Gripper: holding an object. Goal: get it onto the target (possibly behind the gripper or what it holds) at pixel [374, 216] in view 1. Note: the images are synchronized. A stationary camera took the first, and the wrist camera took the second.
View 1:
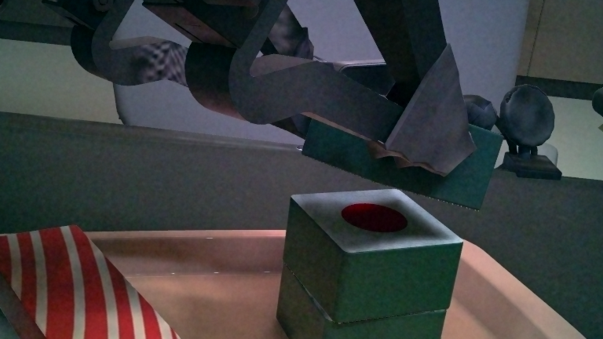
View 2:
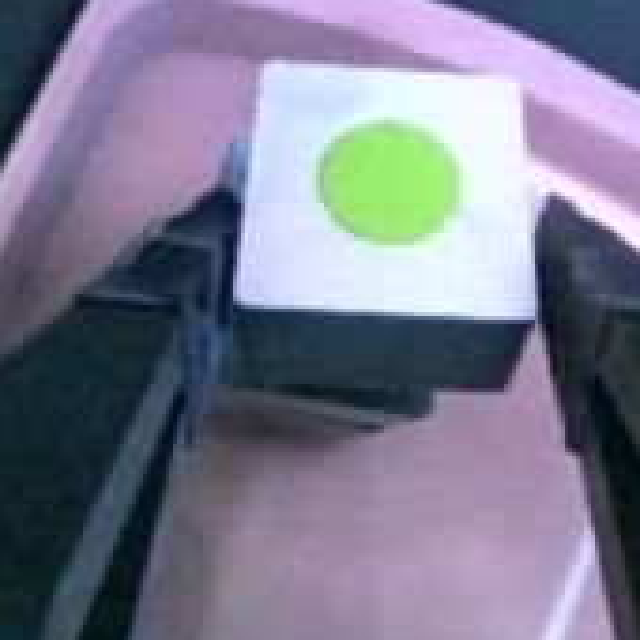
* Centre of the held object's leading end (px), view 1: (387, 183)
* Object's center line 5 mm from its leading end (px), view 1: (393, 165)
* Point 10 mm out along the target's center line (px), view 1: (380, 183)
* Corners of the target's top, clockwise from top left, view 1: (287, 193), (398, 187), (467, 241), (345, 252)
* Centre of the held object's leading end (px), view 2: (376, 262)
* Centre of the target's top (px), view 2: (331, 270)
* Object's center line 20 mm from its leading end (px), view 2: (388, 185)
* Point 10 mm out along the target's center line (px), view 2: (345, 257)
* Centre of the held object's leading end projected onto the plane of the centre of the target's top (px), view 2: (358, 277)
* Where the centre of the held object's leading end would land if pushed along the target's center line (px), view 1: (381, 223)

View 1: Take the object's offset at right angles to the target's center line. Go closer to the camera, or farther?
Farther.

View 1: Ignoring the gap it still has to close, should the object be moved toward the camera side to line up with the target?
No

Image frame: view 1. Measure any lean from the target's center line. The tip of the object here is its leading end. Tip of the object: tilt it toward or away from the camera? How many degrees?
Away, 18°

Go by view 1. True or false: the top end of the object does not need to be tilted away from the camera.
True

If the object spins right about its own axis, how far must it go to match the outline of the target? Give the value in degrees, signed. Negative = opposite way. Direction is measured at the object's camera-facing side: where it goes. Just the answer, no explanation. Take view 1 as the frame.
-4

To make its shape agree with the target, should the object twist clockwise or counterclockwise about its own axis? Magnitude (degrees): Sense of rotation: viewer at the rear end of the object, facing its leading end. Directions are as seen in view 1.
Clockwise, 4°

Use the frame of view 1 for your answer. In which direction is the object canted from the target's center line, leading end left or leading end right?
Left

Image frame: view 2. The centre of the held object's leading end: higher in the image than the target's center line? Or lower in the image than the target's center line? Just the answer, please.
Lower
